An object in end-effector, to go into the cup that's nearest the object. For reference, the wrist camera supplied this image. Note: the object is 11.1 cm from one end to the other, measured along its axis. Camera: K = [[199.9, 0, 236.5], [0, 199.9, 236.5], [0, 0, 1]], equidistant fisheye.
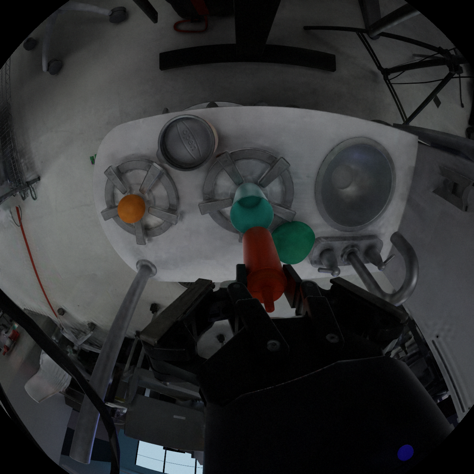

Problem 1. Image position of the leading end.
(257, 239)
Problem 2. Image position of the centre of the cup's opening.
(251, 215)
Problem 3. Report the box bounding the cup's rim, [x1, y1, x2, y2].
[230, 196, 272, 234]
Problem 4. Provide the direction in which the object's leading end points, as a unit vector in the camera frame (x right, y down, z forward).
[0.01, -0.42, 0.91]
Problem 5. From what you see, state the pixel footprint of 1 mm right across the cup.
0.9
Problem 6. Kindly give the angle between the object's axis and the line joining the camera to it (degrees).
26°
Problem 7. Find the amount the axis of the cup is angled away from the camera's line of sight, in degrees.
26°
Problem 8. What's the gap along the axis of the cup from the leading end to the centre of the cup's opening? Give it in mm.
Hard to tell from this far: probably 0 to 5 mm. A closer look would settle it.
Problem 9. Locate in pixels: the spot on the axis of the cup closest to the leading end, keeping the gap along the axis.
(252, 216)
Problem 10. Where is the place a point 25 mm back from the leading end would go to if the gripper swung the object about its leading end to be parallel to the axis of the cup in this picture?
(259, 252)
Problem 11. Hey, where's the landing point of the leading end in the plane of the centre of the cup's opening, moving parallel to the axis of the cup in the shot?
(257, 238)
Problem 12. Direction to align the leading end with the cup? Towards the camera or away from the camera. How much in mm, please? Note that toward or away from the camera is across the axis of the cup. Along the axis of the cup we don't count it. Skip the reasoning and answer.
towards, 30.4 mm
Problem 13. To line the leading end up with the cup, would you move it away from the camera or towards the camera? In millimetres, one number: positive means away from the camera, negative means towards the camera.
-30.4
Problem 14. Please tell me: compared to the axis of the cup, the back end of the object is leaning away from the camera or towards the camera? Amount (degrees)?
towards, 7°
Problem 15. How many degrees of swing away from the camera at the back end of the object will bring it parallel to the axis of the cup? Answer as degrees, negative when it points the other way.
7
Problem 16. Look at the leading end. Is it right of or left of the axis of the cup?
right
